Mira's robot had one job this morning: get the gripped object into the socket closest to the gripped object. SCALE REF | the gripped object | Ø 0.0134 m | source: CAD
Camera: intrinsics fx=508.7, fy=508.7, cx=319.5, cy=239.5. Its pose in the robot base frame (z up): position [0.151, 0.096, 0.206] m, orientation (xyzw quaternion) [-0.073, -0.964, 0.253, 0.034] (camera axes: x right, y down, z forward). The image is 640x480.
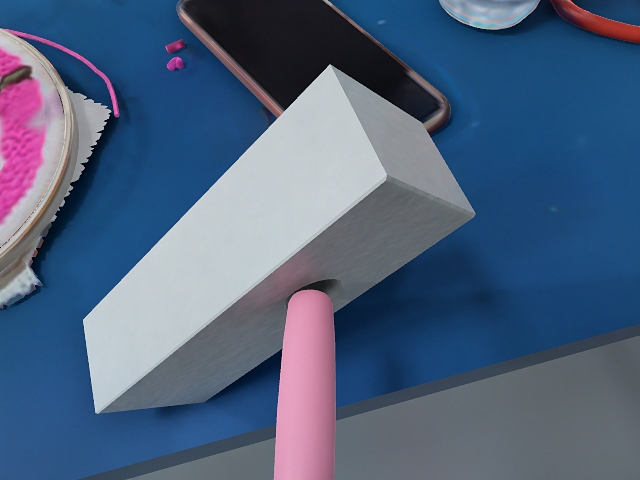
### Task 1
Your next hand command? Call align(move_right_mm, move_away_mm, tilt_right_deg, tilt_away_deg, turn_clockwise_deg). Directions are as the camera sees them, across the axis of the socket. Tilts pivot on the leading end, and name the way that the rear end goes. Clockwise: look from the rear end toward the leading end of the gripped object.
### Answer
align(1.4, 7.9, 19, 12, 0)
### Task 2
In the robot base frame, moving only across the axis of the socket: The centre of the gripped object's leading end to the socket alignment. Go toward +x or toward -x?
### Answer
-x
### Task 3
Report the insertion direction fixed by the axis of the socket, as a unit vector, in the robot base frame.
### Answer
[0.18, -0.98, 0.00]
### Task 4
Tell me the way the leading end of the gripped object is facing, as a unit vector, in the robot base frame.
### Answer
[-0.18, -0.97, -0.14]
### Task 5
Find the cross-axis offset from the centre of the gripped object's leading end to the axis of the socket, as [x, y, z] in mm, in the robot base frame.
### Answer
[-2.5, -0.5, -7.6]
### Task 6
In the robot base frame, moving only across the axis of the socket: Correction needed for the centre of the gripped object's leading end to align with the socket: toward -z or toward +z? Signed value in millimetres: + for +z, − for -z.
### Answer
-8
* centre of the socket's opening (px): [314, 295]
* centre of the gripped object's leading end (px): [310, 300]
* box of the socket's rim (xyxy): [284, 279, 344, 310]
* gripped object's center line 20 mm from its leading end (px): [308, 371]
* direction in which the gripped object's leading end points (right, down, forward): [0.02, -0.79, 0.61]
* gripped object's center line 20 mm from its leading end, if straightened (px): [337, 370]
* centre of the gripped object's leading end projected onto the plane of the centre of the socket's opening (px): [305, 287]
